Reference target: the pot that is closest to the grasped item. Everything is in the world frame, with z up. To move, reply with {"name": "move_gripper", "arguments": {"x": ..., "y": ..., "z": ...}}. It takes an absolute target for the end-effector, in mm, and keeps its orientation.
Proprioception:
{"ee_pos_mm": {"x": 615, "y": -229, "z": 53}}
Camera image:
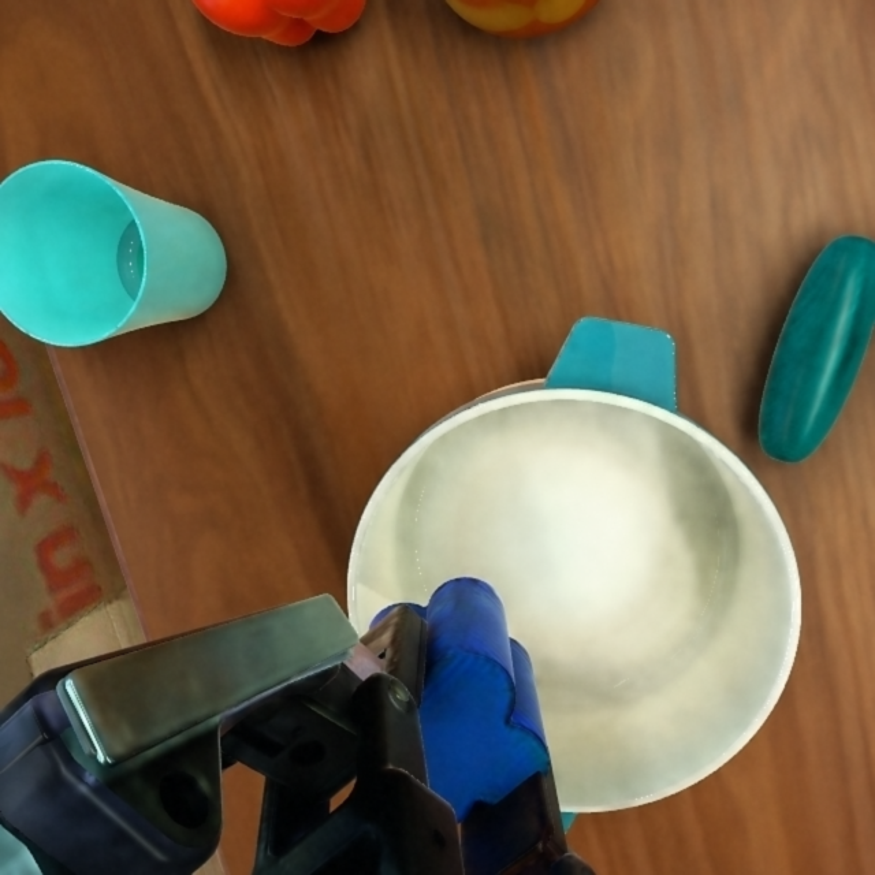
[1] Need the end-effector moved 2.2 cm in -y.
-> {"name": "move_gripper", "arguments": {"x": 615, "y": -251, "z": 53}}
